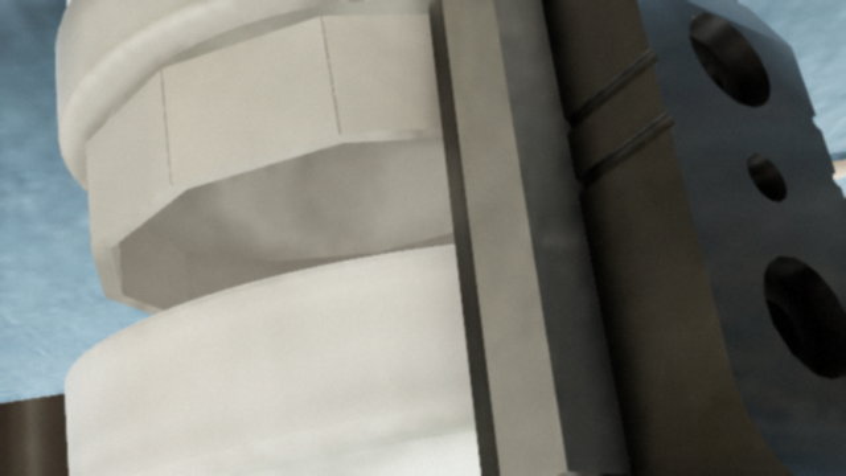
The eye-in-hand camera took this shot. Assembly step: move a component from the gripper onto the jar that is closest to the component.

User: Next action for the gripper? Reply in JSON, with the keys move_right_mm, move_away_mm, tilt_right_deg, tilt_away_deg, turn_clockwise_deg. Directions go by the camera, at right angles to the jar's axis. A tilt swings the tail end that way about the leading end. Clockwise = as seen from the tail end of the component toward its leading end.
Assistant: {"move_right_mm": -0.3, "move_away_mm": -2.4, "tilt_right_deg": 0, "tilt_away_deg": -1, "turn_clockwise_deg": 0}

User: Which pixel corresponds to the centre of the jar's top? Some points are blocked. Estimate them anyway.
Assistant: [369, 253]

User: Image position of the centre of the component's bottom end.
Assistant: [387, 346]

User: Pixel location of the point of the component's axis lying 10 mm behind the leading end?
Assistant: [407, 463]

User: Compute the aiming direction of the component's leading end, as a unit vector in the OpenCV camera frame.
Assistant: [-0.18, -0.93, 0.32]

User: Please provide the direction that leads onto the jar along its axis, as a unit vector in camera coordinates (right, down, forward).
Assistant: [-0.17, -0.93, 0.33]

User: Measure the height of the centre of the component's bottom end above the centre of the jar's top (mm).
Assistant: 8

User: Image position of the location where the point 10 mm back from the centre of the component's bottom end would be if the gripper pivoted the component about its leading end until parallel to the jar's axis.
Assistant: [406, 463]

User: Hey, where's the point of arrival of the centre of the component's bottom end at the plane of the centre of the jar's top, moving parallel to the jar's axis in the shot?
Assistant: [373, 261]
